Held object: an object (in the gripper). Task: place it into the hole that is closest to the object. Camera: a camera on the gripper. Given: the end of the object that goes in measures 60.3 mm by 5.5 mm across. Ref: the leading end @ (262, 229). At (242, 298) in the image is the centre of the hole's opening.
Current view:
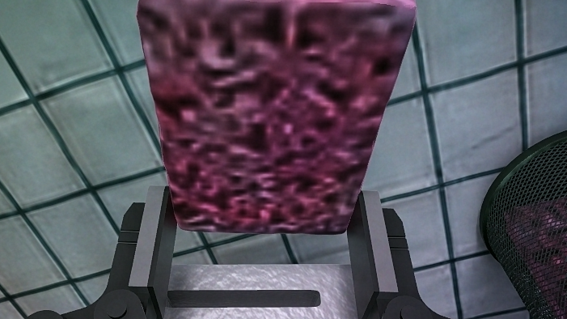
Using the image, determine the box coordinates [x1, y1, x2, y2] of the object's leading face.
[183, 222, 343, 236]
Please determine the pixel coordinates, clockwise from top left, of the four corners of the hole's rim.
(164, 290), (320, 289), (321, 307), (162, 307)
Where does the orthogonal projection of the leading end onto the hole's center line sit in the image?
(240, 275)
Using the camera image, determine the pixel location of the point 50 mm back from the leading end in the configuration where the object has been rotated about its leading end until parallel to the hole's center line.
(265, 155)
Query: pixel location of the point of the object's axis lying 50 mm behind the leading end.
(268, 129)
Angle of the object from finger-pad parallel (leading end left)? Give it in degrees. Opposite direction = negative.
0
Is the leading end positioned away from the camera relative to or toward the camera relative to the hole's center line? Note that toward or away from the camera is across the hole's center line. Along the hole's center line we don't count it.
Away
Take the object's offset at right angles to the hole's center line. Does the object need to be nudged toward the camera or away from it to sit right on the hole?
Toward it
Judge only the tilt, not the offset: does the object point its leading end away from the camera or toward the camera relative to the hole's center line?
Toward
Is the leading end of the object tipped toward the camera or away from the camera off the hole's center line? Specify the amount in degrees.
Toward, 10°
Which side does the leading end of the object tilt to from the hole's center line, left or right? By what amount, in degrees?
Left, 1°
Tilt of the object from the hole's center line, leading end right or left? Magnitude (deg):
Left, 1°
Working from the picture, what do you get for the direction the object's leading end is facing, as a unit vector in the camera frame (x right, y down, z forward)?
[-0.02, 0.64, 0.77]
